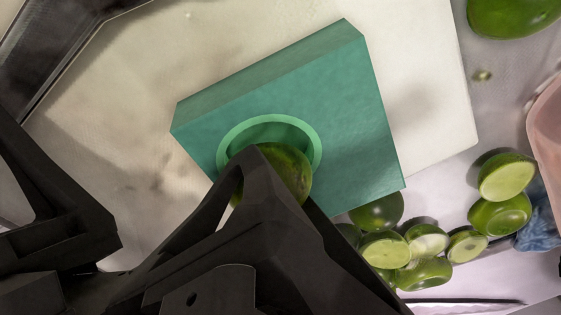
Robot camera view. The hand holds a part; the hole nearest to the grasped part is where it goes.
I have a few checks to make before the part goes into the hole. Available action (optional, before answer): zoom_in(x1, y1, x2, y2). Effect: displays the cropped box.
zoom_in(140, 70, 340, 270)
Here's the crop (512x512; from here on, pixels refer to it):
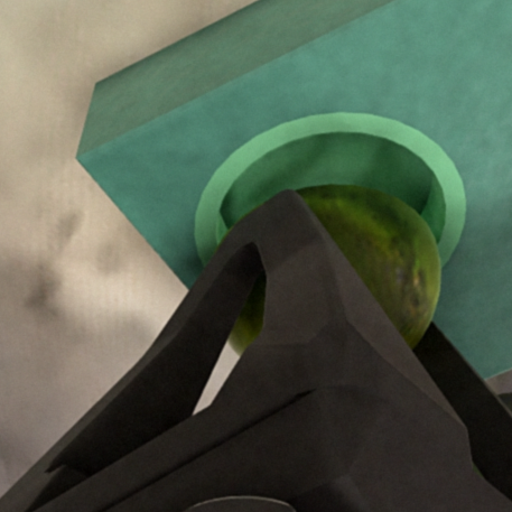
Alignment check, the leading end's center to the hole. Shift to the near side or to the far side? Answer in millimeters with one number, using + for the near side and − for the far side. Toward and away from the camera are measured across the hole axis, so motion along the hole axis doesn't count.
5.9
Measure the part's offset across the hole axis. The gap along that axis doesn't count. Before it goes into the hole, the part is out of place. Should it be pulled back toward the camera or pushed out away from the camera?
Pulled back
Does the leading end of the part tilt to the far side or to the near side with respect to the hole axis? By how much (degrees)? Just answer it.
far side, 1 degree
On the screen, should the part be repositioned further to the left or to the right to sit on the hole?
It should be repositioned further to the right.
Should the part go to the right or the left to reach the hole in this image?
The right
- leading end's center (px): (324, 276)
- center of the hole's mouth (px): (332, 228)
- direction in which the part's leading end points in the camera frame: [-0.13, -0.59, 0.79]
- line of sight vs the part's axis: 41 degrees
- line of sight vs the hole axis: 38 degrees
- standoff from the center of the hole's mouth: 7.4 mm
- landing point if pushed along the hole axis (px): (321, 252)
